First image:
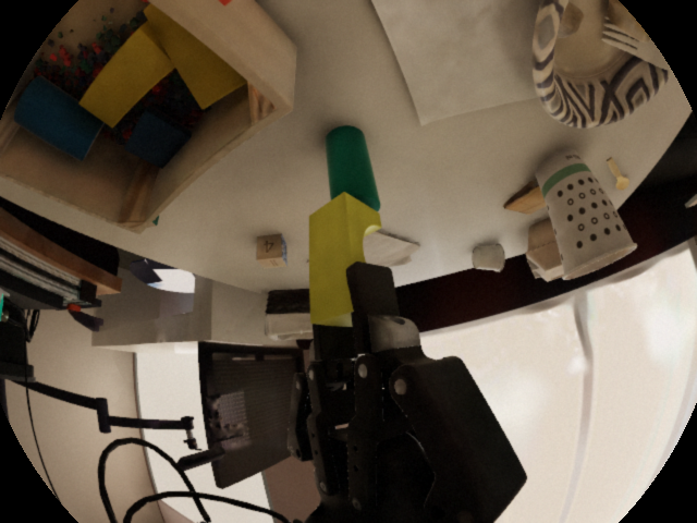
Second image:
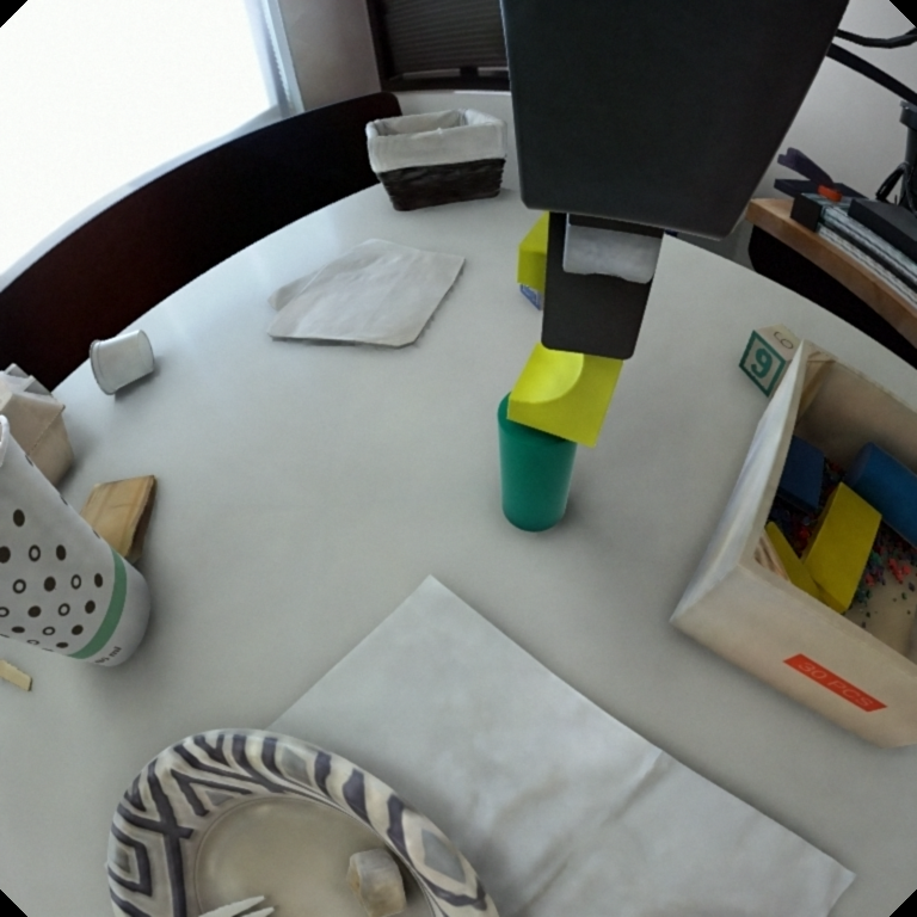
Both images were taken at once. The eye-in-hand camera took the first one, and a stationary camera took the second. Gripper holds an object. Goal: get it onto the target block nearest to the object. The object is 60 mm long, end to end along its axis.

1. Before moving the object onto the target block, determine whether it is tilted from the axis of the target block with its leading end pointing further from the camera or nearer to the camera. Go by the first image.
further
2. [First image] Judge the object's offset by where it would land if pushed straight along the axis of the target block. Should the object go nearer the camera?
No
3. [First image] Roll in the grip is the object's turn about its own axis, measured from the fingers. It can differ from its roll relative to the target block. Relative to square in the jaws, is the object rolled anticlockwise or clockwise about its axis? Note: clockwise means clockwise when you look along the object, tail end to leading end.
clockwise
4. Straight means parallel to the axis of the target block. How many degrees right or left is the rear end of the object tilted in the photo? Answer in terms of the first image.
2.2° left.
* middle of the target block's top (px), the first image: (356, 209)
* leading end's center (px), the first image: (344, 214)
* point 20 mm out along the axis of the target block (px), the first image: (361, 240)
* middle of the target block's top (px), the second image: (539, 412)
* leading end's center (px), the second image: (562, 402)
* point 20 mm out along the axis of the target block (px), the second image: (541, 367)
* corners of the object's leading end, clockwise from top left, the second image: (535, 362), (612, 386), (593, 449), (506, 419)
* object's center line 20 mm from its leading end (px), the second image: (572, 357)
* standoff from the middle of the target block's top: 0.0034 m
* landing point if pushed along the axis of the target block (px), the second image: (561, 409)
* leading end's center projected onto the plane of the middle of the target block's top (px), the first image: (343, 209)
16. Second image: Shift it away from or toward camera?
Toward
